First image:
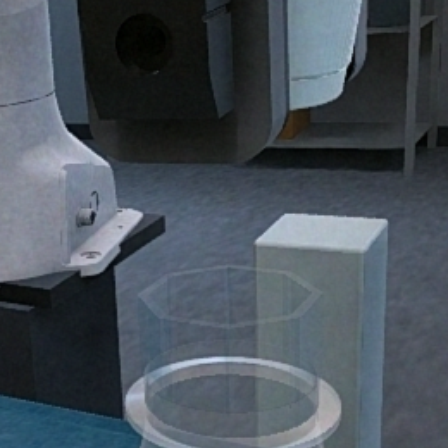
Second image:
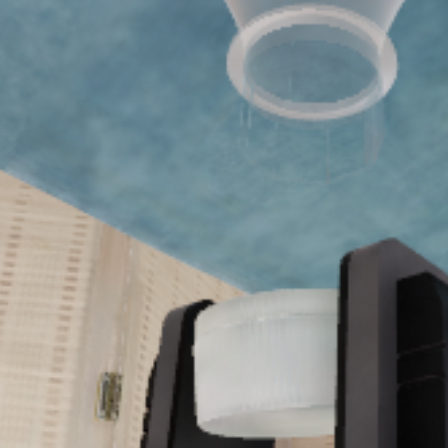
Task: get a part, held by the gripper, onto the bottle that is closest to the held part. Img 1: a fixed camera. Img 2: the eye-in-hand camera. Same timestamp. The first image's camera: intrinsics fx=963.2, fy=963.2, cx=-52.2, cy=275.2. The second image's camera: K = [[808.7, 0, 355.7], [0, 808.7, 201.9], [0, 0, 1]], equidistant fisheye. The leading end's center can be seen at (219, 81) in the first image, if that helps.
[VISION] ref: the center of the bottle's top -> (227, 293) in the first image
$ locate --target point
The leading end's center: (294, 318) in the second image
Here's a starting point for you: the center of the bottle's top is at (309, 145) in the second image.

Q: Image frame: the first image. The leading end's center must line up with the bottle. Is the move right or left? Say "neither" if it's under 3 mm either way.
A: neither

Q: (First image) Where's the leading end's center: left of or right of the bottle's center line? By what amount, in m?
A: Left, 0.0005 m

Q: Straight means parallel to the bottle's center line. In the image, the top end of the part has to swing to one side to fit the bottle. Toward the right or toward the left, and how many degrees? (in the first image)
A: Toward the left, 8°

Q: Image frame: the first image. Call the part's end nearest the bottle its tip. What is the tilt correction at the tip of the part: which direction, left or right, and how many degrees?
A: Right, 8°

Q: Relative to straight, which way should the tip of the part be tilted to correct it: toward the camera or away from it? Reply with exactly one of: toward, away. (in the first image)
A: toward

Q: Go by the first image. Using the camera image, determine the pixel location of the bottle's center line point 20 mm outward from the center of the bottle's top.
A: (224, 159)

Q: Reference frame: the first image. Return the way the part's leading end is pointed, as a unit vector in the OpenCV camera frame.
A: [0.00, 0.91, 0.42]

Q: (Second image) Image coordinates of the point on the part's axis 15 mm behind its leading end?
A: (301, 414)

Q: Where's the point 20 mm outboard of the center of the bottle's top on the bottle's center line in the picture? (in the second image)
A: (306, 249)

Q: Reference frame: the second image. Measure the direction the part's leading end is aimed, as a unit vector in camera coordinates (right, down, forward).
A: [-0.08, -0.91, 0.40]

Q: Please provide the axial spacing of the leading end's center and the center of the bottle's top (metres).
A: 0.0311 m

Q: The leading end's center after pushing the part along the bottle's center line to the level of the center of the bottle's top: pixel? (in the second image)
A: (300, 151)

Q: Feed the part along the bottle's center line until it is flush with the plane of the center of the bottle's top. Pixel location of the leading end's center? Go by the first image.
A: (224, 299)
